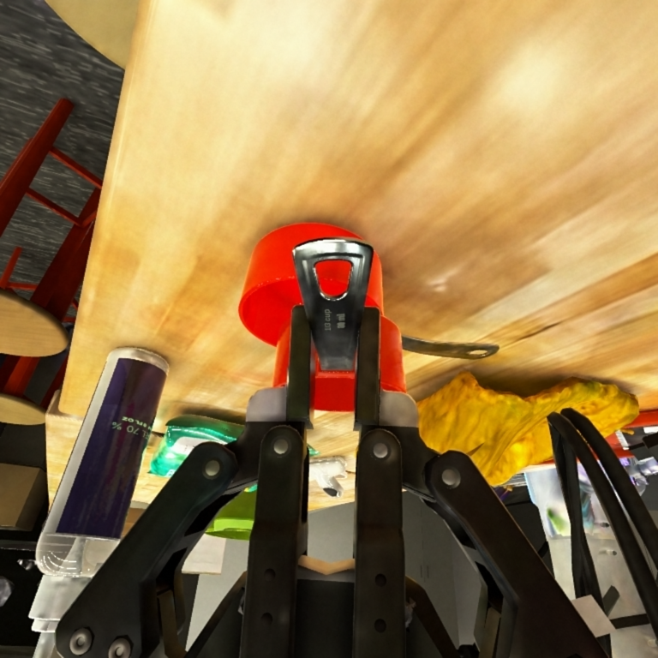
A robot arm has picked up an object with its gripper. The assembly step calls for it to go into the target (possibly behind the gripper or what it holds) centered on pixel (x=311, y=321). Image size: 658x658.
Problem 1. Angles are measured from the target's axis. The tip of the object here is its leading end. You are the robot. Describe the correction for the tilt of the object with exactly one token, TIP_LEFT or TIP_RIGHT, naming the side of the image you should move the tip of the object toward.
TIP_RIGHT

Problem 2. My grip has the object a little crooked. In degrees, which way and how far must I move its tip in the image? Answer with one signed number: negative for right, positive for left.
-2°

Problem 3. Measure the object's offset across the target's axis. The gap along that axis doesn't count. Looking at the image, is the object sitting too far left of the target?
No

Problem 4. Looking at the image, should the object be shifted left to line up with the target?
Yes

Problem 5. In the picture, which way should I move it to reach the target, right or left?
left

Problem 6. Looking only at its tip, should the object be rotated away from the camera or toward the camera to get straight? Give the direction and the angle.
Away from the camera, 7°
